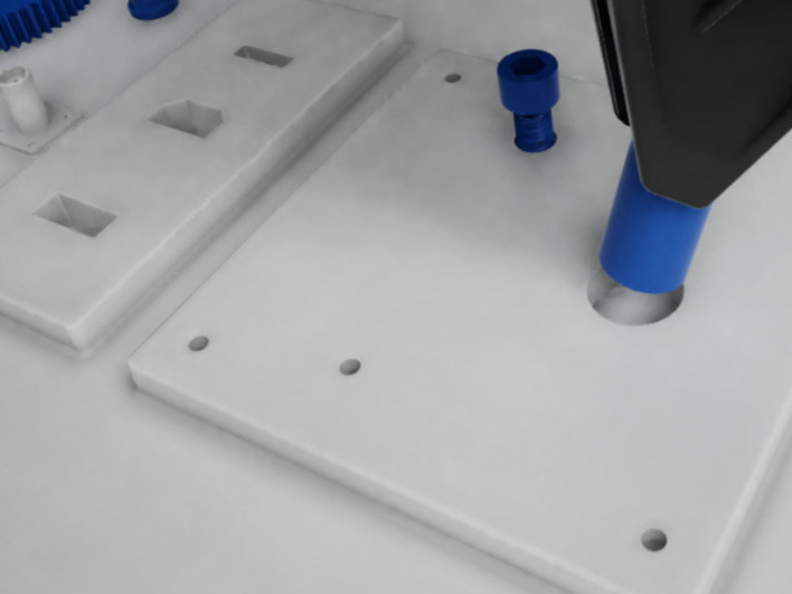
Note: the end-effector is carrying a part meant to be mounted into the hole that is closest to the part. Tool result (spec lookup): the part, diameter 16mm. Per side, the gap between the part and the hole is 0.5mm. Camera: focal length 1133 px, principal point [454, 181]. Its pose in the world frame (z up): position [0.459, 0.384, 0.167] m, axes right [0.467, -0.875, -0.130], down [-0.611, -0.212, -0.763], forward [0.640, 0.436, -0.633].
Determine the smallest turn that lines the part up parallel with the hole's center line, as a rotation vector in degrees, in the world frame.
[-13, -8, 0]
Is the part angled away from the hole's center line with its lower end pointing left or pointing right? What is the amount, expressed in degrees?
15 degrees left
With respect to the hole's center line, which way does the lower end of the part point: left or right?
Left
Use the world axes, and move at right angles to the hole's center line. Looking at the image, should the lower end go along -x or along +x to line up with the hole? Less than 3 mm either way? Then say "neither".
neither
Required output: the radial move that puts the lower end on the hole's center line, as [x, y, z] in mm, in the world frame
[-1.5, 1.0, 0.0]
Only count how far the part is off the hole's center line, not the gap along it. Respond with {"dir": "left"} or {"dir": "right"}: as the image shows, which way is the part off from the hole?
{"dir": "right"}
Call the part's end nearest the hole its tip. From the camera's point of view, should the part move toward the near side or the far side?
Toward the near side.
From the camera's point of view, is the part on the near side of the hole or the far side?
The far side.
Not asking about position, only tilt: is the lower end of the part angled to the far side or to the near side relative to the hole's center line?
Near side
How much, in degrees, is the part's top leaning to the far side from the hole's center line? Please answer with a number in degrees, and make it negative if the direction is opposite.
2
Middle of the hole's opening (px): [634, 289]
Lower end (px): [642, 263]
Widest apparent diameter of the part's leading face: 91 px
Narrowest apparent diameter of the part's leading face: 58 px
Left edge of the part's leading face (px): [598, 256]
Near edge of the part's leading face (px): [644, 295]
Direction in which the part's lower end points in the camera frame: [-0.13, 0.77, 0.62]
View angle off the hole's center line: 44 degrees
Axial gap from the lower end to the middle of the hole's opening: 5.4 mm
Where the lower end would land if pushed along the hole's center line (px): [643, 285]
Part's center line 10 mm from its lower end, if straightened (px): [640, 222]
